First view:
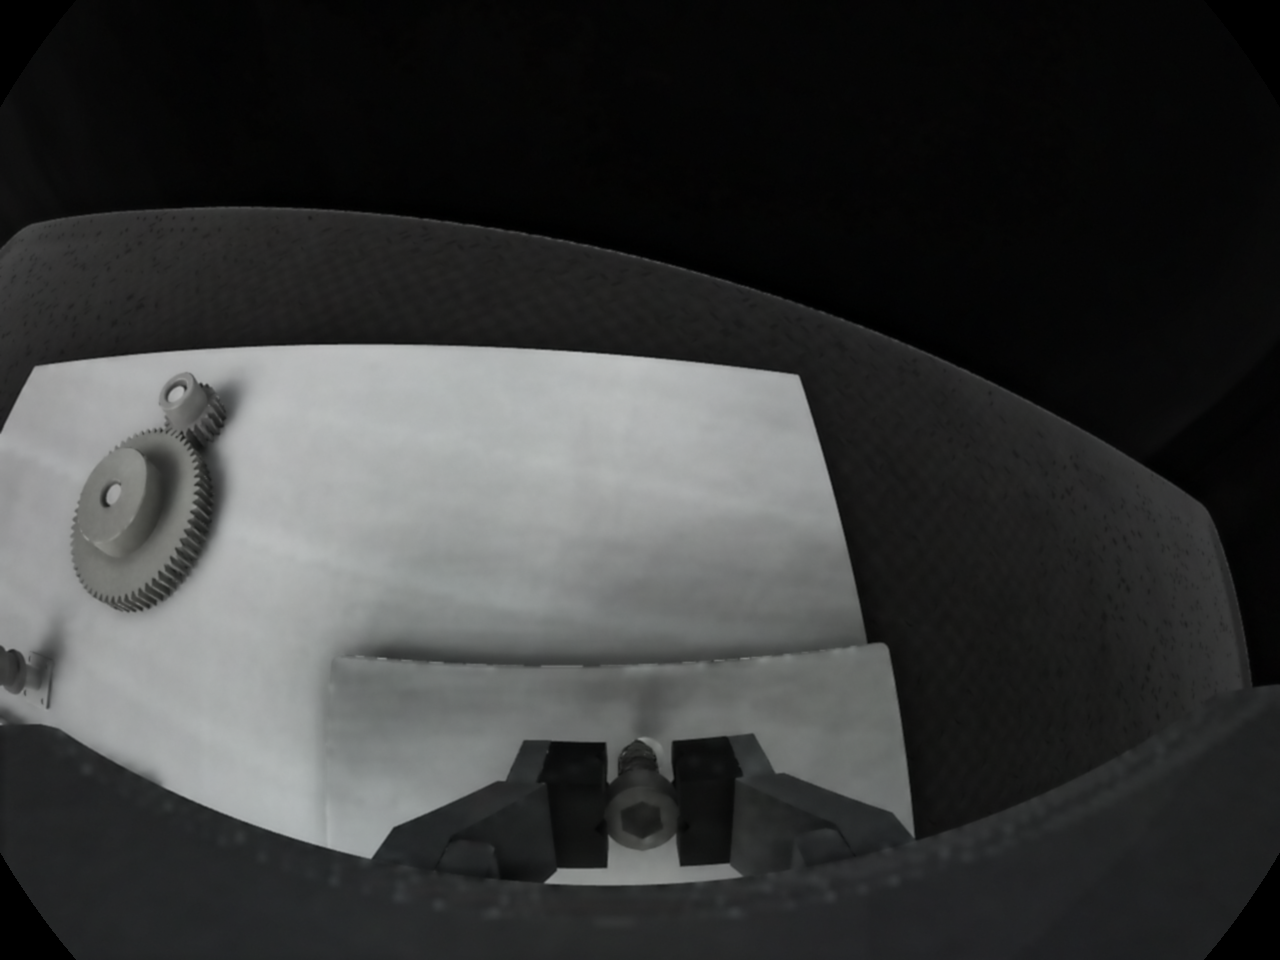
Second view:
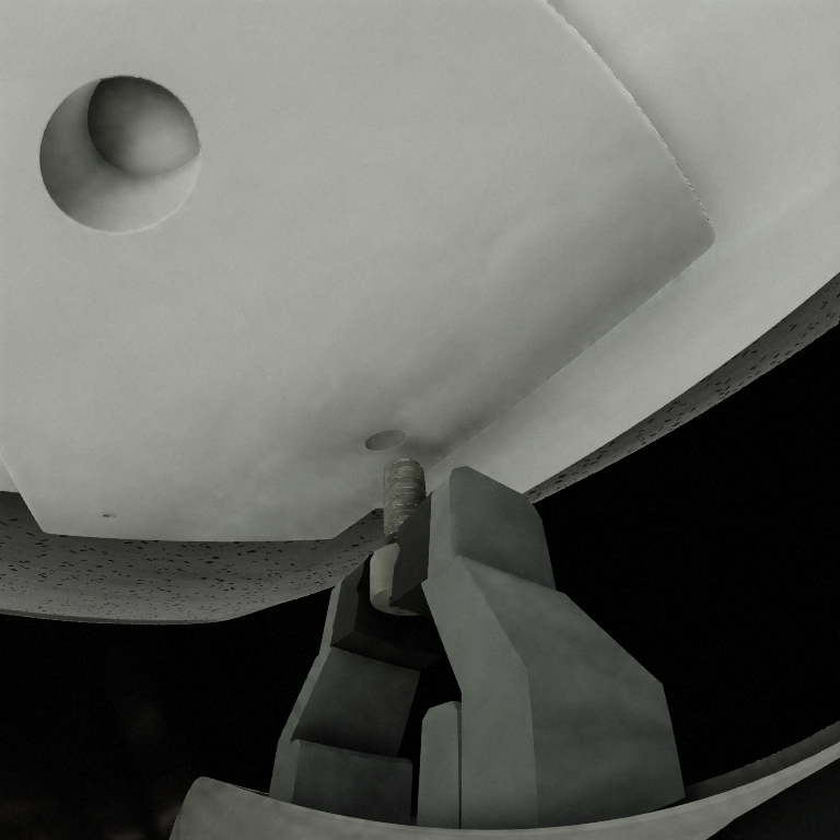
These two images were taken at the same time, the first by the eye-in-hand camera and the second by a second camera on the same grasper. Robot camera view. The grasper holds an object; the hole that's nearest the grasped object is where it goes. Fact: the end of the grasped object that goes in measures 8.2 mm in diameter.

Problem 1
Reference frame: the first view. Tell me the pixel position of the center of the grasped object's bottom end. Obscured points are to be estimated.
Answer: (637, 759)
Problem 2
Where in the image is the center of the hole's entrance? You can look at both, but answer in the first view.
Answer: (644, 756)
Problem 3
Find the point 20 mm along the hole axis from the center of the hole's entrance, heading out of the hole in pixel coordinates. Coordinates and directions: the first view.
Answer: (665, 757)
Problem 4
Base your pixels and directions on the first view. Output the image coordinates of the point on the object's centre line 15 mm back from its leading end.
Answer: (639, 787)
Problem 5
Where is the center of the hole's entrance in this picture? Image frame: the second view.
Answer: (385, 441)
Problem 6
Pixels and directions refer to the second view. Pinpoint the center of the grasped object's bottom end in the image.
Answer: (403, 471)
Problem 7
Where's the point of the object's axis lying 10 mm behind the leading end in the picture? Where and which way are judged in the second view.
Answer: (405, 511)
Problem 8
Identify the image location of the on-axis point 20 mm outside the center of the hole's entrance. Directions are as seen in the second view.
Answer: (408, 529)
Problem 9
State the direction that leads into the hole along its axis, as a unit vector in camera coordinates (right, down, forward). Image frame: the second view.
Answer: [-0.25, -0.85, 0.46]
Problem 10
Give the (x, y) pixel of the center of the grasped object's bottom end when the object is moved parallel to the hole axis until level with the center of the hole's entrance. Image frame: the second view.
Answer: (393, 433)
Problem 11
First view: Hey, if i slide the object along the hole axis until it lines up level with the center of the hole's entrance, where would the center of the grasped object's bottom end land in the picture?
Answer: (629, 758)
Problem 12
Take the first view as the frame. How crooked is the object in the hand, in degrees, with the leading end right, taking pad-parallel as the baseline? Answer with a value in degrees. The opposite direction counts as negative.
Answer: -1
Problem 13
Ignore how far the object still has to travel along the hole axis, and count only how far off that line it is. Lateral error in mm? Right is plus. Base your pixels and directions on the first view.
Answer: -3.5 mm
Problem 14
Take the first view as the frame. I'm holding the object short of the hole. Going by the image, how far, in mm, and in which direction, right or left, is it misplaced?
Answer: 3.5 mm, left
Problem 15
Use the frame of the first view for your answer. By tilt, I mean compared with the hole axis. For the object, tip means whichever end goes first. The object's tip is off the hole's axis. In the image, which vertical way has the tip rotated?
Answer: Up
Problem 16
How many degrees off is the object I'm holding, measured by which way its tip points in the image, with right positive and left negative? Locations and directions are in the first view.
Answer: 9°
